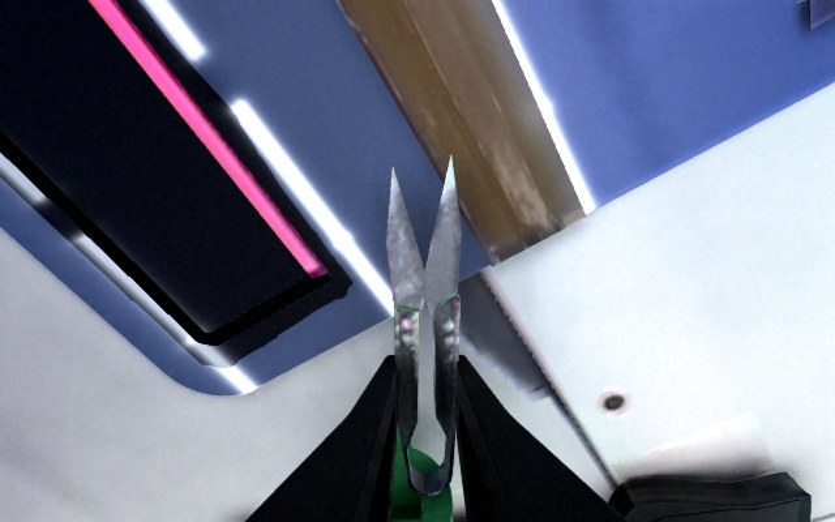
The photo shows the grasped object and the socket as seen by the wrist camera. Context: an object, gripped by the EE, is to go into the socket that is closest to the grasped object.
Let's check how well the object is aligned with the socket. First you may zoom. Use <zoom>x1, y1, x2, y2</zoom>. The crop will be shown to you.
<zoom>320, 292, 550, 522</zoom>
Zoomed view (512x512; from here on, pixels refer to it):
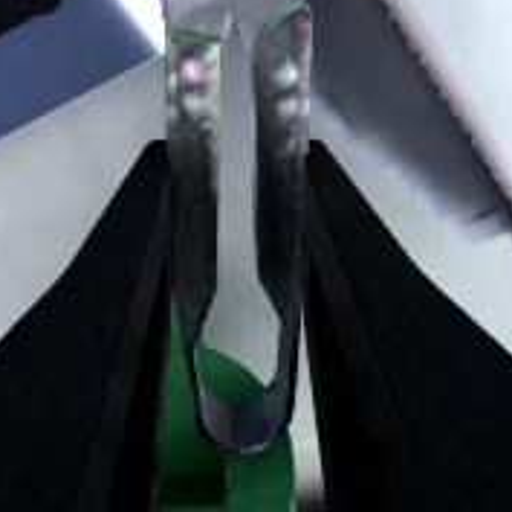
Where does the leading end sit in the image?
[242, 430]
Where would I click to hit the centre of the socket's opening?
[157, 460]
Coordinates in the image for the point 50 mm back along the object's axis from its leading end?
[240, 161]
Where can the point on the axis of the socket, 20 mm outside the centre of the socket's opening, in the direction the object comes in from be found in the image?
[153, 375]
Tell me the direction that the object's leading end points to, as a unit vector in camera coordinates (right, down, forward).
[0.02, 0.95, 0.31]
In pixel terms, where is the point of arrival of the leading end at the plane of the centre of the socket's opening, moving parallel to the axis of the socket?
[241, 461]
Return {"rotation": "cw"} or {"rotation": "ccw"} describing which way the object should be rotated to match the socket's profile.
{"rotation": "cw"}
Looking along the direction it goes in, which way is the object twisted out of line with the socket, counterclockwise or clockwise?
It's twisted 6° counterclockwise out of line.
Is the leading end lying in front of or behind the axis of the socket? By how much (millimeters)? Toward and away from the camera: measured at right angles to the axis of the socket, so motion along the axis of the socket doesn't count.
In front, 1 mm
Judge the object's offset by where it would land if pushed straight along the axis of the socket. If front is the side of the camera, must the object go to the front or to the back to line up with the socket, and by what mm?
To the back, 1 mm.
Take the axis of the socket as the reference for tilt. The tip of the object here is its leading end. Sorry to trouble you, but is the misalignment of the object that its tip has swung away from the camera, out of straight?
No
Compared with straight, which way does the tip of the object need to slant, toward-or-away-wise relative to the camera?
Away from the camera
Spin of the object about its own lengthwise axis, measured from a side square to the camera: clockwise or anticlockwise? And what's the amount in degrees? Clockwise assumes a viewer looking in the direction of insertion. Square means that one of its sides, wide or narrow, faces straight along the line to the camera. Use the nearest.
Anticlockwise, 8°
